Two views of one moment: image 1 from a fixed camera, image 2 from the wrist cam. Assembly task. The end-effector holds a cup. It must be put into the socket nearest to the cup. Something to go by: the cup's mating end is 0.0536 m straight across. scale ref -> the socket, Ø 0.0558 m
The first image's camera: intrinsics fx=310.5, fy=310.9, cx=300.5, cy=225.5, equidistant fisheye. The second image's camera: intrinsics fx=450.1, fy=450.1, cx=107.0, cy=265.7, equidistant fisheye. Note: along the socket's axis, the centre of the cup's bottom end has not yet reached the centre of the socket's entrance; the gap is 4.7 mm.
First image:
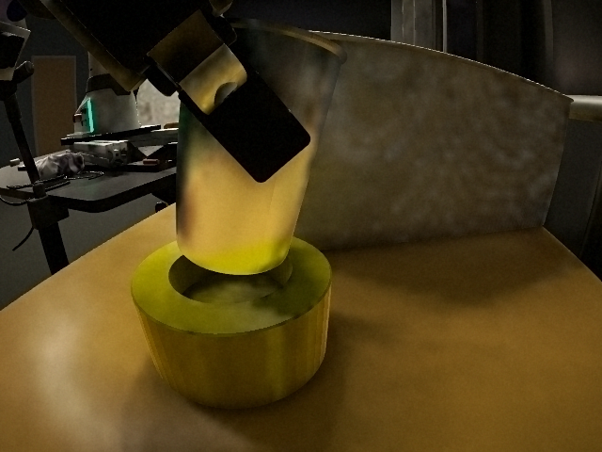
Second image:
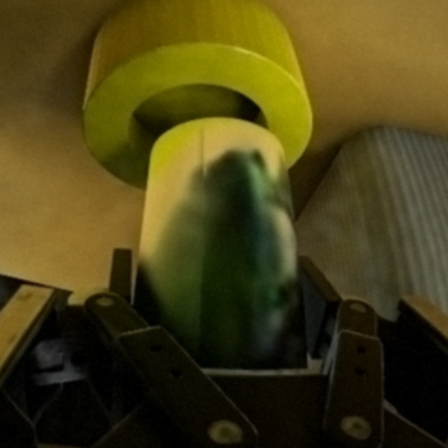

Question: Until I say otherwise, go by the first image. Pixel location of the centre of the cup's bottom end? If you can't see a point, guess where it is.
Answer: (231, 249)

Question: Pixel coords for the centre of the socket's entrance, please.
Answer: (229, 267)

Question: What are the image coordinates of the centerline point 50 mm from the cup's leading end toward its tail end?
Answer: (246, 140)

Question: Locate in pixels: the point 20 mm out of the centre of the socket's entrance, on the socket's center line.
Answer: (226, 225)

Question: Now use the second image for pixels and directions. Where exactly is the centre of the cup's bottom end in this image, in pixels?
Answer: (217, 149)

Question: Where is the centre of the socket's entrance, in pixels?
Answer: (197, 136)

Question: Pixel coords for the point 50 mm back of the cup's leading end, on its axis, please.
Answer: (218, 274)

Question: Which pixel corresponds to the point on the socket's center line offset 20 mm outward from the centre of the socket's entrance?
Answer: (199, 177)

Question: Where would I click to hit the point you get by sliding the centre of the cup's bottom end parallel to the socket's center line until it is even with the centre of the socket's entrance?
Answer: (216, 140)

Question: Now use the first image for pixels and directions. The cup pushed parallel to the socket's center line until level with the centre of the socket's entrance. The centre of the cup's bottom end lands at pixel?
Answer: (232, 258)

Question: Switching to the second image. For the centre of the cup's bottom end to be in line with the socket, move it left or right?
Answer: Left

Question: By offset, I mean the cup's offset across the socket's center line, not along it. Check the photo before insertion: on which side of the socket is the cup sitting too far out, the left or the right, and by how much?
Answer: The right, 7.3 mm

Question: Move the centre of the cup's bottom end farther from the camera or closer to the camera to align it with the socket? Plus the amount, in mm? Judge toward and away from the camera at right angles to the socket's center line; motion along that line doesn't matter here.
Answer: Closer, 2.7 mm

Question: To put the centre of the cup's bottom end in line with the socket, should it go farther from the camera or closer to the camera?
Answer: Closer

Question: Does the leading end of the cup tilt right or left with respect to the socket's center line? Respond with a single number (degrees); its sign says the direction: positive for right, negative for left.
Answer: +2

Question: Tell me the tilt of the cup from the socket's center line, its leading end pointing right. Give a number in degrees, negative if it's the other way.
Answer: +2

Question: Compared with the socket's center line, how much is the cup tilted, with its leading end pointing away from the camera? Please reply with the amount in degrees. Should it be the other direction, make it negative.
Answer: -10

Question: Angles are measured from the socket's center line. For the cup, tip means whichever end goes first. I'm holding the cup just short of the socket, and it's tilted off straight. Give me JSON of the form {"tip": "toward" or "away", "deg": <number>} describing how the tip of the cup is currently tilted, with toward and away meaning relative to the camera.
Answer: {"tip": "toward", "deg": 10}

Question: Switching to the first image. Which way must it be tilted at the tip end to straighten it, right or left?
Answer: right

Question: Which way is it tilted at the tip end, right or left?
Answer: left
